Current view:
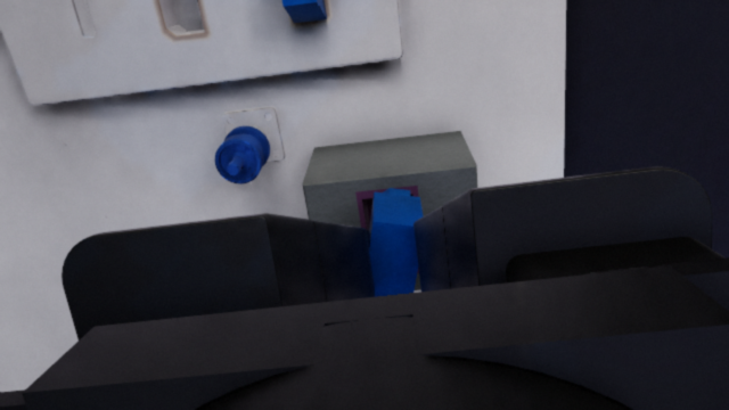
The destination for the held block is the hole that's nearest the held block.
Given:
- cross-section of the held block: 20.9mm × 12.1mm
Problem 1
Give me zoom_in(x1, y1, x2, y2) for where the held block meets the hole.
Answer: zoom_in(310, 70, 550, 310)
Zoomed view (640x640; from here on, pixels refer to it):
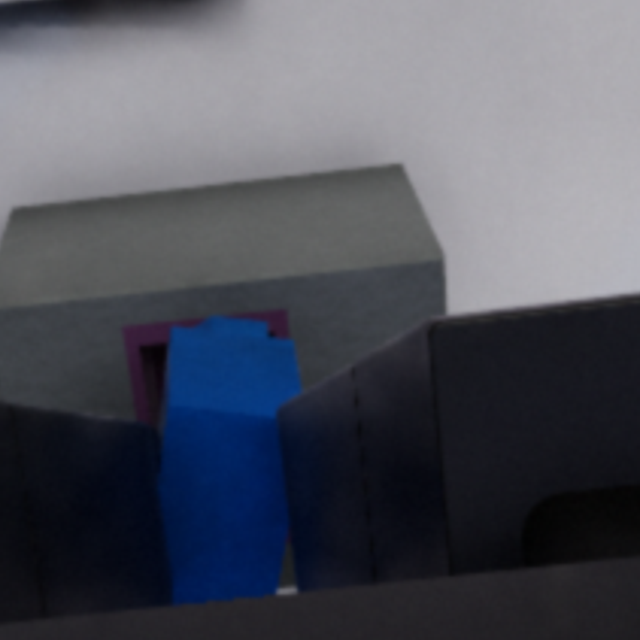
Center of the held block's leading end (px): (218, 390)
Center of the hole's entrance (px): (218, 437)
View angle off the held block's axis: 25.6 degrees
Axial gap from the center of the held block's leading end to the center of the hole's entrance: 2.9 mm
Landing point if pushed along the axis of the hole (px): (217, 378)
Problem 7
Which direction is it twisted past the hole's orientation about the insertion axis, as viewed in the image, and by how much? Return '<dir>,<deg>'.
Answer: clockwise,13.9
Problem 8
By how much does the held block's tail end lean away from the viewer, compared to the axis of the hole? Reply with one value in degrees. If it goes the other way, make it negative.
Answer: 0.8
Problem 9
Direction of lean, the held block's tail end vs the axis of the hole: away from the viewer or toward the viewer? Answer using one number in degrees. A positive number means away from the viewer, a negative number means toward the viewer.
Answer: 0.8
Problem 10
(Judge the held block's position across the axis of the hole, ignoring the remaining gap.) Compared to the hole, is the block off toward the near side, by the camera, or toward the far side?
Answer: Toward the near side, 6.9 mm.
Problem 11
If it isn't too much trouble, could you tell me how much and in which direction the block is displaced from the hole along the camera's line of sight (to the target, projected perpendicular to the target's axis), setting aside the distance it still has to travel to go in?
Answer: 6.9 mm toward the camera
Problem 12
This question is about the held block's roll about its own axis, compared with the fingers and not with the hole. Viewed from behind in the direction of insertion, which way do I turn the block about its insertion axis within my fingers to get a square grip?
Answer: Anticlockwise
